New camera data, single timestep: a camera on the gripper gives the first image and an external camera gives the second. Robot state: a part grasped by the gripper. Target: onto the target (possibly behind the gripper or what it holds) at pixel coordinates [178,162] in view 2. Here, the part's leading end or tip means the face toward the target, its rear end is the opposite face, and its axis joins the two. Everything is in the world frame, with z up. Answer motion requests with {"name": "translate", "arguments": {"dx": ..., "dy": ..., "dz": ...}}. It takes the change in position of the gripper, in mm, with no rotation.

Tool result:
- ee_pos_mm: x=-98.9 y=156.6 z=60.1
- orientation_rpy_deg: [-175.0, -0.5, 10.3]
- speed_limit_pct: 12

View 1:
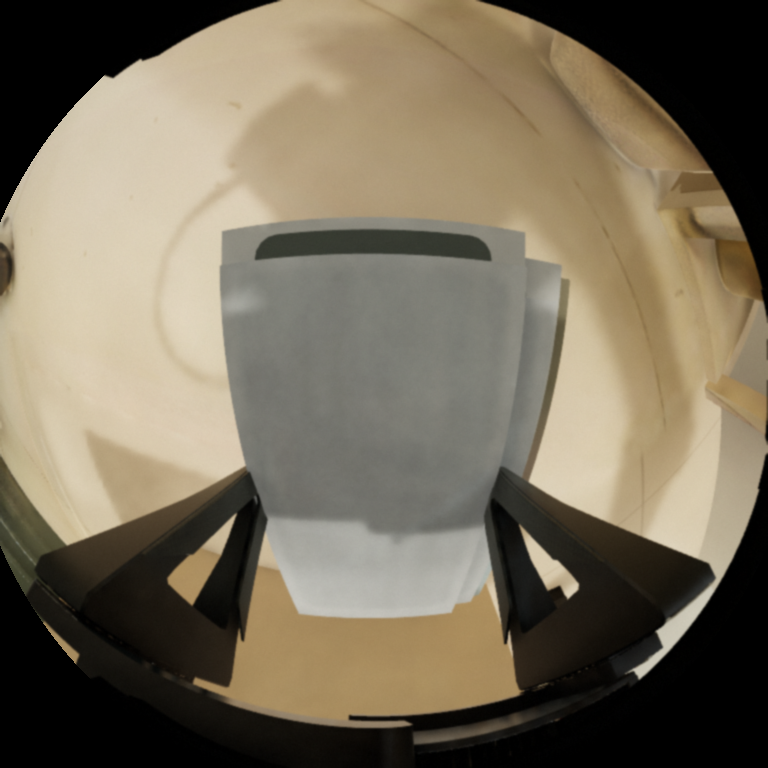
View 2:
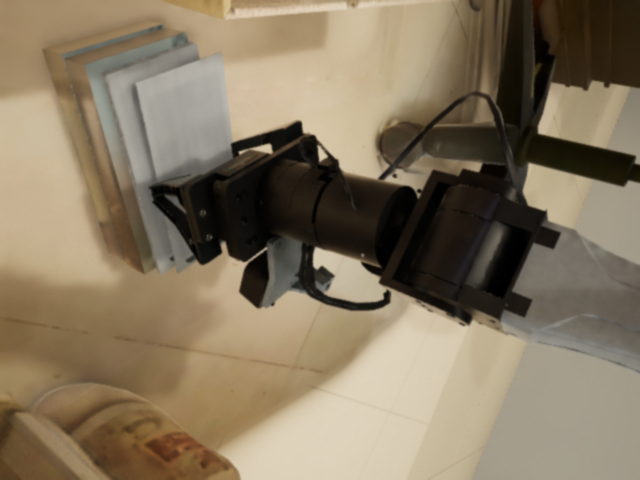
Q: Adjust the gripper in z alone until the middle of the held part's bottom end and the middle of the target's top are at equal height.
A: {"name": "translate", "arguments": {"dx": 0.0, "dy": 0.0, "dz": -4.8}}
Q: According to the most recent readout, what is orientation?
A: [-175.0, -0.5, 10.3]
